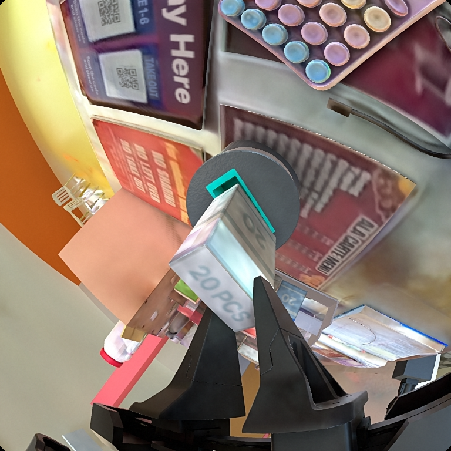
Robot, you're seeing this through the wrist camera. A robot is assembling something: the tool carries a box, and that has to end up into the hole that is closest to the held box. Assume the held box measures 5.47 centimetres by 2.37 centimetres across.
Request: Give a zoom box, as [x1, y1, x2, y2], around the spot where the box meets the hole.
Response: [170, 120, 400, 350]
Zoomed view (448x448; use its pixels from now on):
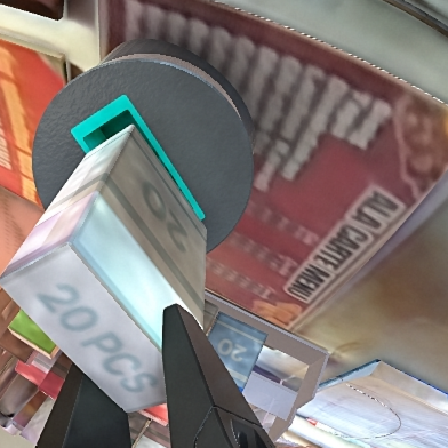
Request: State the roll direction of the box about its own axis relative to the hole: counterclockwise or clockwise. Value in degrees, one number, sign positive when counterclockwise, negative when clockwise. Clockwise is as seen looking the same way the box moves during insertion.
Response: 1
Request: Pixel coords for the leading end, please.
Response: (148, 192)
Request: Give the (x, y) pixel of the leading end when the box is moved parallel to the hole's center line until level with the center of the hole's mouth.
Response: (154, 172)
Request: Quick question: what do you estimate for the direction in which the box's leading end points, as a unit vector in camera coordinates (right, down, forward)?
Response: [0.21, -0.46, 0.86]
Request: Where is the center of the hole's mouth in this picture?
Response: (139, 174)
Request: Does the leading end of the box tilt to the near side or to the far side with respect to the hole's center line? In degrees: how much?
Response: near side, 3 deg
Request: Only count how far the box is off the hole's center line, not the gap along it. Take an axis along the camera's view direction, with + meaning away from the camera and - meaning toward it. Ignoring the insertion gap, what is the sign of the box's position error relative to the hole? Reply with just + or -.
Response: -
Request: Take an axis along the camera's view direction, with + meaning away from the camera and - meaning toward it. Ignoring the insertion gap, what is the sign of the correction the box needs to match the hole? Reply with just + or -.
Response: +
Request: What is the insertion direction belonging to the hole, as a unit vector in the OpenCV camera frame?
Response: [0.20, -0.41, 0.89]
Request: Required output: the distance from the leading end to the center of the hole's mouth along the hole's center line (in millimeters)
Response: 24.4 mm
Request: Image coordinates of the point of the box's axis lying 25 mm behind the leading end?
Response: (139, 222)
